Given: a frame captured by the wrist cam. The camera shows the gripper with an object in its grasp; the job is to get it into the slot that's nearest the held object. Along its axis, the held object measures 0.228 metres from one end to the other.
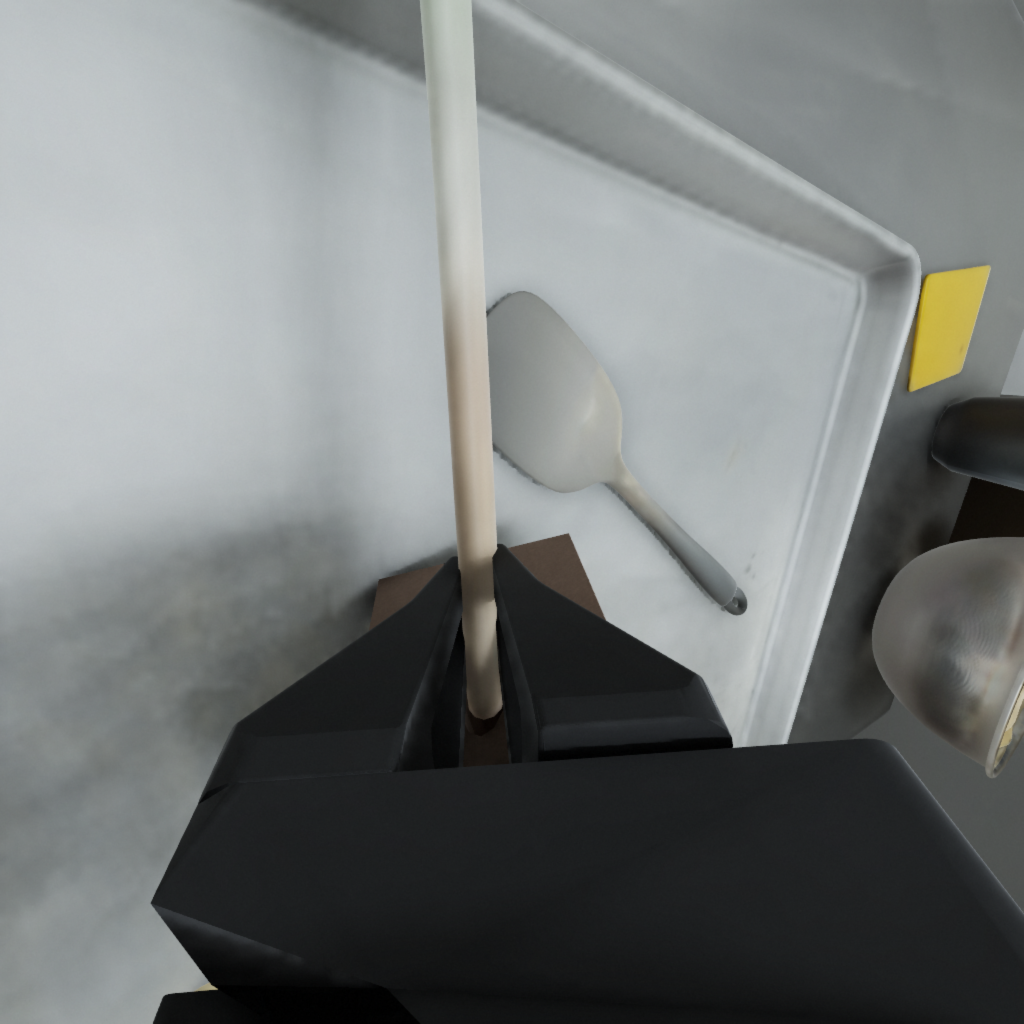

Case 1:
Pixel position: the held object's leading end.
(486, 703)
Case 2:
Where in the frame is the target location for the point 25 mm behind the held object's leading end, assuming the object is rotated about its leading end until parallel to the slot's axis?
(460, 626)
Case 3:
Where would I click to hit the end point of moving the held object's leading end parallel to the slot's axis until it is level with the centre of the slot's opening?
(487, 706)
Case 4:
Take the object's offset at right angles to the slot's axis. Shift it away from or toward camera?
Away
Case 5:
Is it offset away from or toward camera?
Toward
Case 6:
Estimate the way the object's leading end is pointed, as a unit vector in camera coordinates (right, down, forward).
[0.04, 0.97, 0.25]
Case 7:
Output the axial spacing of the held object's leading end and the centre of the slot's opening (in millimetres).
1.0
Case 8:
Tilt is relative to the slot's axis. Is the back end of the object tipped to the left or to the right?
right
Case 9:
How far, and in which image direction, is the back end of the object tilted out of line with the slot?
13° to the right
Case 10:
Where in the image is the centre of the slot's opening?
(484, 690)
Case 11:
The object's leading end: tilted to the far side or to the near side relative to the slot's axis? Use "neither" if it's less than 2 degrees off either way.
near side
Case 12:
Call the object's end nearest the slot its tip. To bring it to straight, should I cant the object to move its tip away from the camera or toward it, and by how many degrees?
Tip away from the camera, 11°
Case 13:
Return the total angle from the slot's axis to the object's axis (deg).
17
